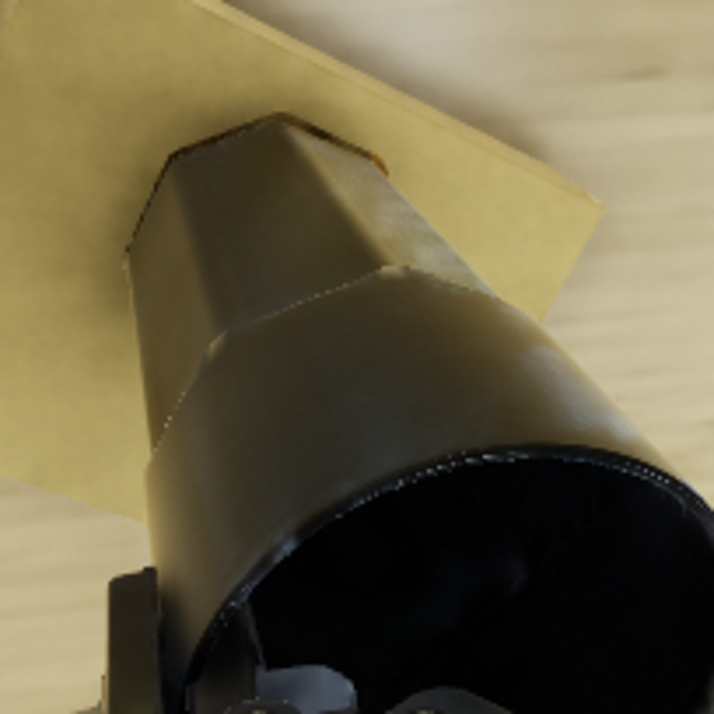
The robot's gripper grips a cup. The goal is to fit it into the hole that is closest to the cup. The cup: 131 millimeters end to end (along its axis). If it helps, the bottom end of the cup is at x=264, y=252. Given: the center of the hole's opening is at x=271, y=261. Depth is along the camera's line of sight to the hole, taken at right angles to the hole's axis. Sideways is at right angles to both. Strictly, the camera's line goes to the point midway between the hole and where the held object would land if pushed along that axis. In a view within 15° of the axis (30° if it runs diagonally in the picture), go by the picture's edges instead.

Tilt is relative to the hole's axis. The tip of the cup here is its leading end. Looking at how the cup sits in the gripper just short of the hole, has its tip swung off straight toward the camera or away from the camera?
Its tip has swung 8° toward the camera.
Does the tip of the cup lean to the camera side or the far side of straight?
It leans to the camera side, by 8°.
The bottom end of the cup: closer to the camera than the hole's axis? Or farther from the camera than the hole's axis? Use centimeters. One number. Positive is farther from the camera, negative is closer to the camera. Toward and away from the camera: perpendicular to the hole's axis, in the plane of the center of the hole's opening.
-0.4
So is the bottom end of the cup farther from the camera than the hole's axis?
no
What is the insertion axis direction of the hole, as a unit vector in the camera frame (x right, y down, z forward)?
[-0.22, -0.47, 0.86]
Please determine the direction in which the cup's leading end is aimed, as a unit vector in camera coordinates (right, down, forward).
[-0.24, -0.58, 0.78]
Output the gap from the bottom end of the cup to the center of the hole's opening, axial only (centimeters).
0.4 cm
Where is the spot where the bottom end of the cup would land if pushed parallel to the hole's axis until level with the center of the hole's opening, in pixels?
x=260, y=246
